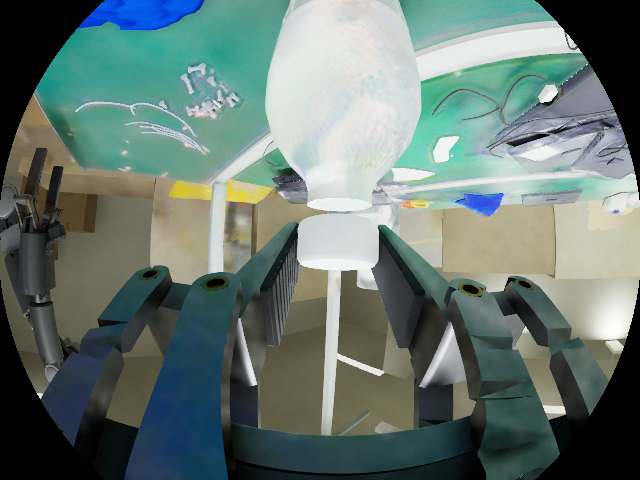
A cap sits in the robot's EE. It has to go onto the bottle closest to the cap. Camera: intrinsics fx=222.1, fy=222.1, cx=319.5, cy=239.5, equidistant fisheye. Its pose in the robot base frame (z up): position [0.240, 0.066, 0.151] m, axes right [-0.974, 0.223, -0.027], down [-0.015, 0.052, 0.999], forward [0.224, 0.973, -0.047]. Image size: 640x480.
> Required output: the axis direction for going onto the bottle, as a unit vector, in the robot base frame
[0.00, 0.00, -1.00]
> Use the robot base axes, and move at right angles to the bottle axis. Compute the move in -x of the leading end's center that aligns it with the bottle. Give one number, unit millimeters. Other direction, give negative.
0
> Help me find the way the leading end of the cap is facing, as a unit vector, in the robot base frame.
[0.03, 0.21, -0.98]
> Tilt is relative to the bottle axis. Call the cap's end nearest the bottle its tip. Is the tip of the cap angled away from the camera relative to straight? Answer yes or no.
yes
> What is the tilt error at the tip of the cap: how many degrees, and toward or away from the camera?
12° away from the camera
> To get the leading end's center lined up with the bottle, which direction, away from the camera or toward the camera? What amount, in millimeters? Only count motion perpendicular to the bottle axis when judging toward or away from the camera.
Unclear from this view: probably between 2 mm toward and 9 mm away. A closer look or another angle would help.
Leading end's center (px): [338, 227]
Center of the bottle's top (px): [339, 205]
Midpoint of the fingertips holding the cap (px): [336, 243]
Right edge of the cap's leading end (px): [377, 228]
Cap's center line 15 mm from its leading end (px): [337, 261]
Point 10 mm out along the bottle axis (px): [339, 226]
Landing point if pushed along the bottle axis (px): [338, 204]
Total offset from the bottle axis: 3 mm
